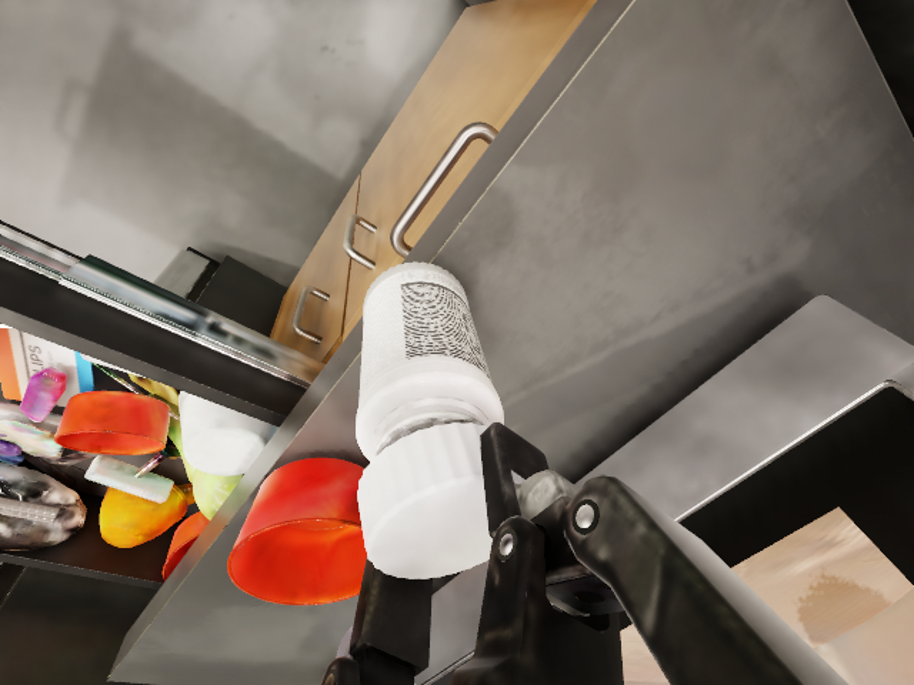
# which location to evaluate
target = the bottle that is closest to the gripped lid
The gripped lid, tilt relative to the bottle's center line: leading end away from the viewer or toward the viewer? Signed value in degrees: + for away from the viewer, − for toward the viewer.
-3
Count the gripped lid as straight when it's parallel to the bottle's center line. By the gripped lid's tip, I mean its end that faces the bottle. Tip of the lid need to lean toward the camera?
No
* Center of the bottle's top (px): (435, 463)
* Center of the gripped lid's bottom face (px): (439, 478)
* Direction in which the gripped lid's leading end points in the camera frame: [-0.27, -0.59, 0.76]
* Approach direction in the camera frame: [-0.15, -0.57, 0.81]
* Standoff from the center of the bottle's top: 6 mm
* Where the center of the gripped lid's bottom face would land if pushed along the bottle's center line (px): (437, 463)
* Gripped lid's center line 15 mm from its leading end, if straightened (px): (445, 520)
